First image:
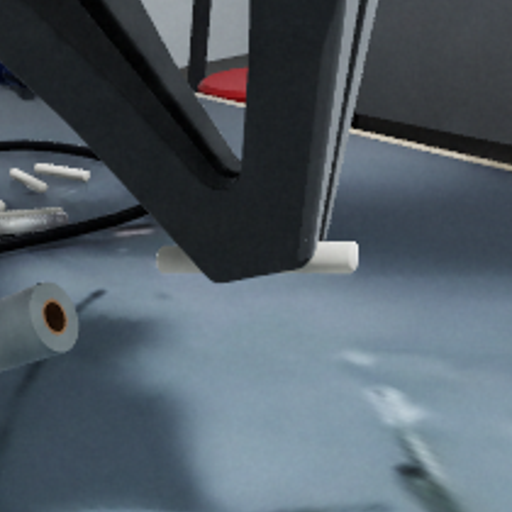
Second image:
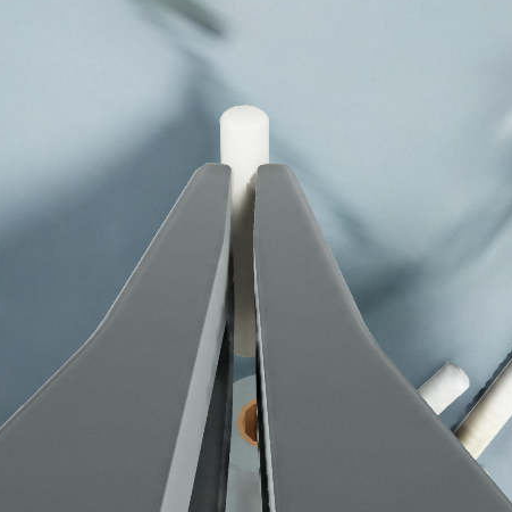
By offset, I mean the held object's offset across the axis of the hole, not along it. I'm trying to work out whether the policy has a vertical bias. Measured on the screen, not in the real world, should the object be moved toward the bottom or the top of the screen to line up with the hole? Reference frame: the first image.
Bottom

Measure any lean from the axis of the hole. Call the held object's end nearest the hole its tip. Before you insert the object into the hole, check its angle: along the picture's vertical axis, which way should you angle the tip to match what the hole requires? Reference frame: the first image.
Down

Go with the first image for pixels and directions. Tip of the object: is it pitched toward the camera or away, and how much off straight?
Toward, 5°

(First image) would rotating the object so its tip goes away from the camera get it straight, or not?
yes

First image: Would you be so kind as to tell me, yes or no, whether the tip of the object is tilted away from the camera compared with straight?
No

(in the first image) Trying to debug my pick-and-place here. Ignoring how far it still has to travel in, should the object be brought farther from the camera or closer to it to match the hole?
Closer
